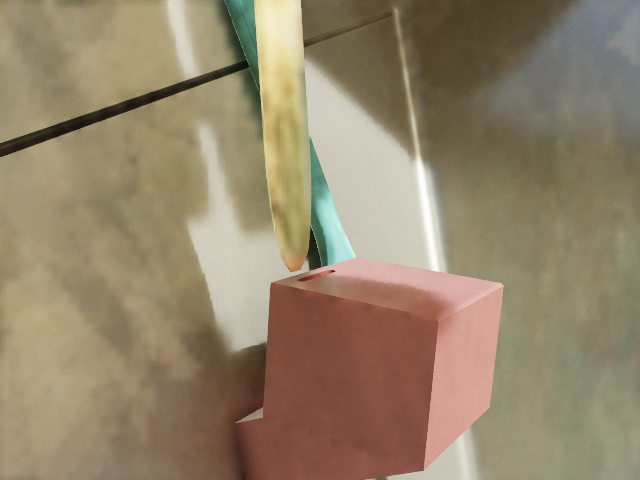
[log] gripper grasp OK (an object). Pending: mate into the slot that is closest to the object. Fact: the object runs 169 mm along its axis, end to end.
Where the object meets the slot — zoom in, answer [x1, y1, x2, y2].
[150, 30, 470, 350]
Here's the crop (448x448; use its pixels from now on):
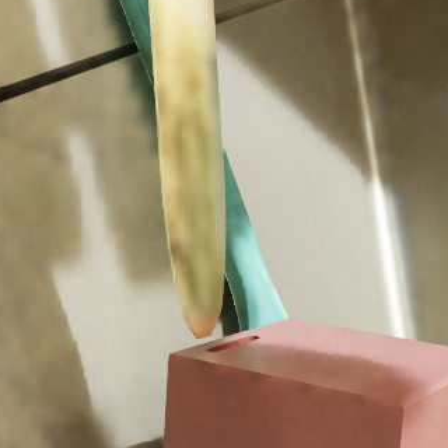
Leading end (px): [203, 337]
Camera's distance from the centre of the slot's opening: 17.5 cm

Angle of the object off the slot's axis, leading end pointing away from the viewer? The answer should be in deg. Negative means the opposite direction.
-8
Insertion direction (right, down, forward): [-0.07, 0.98, 0.18]
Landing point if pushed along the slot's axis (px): [202, 349]

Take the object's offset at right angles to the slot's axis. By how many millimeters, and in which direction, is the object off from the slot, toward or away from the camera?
5.6 mm toward the camera
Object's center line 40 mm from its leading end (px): [190, 89]
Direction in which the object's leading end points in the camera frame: [0.05, 1.00, 0.05]

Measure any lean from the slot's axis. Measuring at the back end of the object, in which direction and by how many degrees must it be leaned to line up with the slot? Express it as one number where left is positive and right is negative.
-7°

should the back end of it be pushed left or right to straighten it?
right
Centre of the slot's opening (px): [233, 343]
